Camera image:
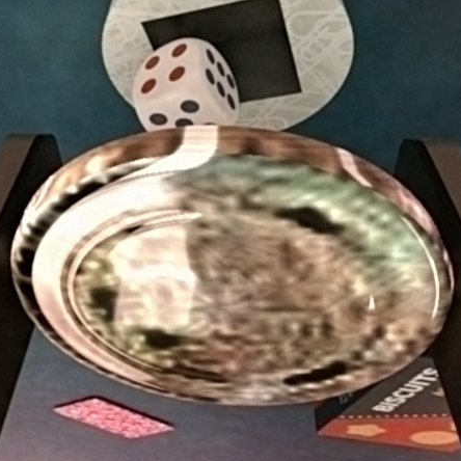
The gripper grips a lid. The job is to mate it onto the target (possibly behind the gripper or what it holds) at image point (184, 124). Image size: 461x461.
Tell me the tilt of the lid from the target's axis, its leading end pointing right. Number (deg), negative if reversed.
+1
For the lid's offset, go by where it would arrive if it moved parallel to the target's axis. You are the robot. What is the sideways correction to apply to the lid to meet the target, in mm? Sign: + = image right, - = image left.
-7.5 mm
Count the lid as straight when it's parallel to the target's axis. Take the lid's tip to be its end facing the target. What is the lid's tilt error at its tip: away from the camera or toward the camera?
The tip is off by 6° away from the camera.
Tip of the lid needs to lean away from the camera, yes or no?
No
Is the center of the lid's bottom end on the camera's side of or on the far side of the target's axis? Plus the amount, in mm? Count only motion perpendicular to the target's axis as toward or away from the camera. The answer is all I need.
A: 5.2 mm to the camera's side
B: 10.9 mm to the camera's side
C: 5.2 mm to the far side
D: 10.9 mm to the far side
A
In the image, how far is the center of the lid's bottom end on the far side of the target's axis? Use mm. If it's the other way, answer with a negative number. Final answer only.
-5.2
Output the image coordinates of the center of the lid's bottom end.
(222, 279)
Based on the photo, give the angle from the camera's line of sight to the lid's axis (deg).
59°
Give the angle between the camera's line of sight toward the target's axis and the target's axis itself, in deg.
50°
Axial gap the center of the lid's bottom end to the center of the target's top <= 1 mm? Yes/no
no
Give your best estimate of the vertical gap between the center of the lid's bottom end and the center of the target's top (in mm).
32.4 mm
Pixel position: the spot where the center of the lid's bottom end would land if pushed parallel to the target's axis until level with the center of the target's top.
(221, 108)
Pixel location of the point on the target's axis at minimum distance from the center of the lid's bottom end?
(171, 292)
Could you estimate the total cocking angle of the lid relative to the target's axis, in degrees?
6°
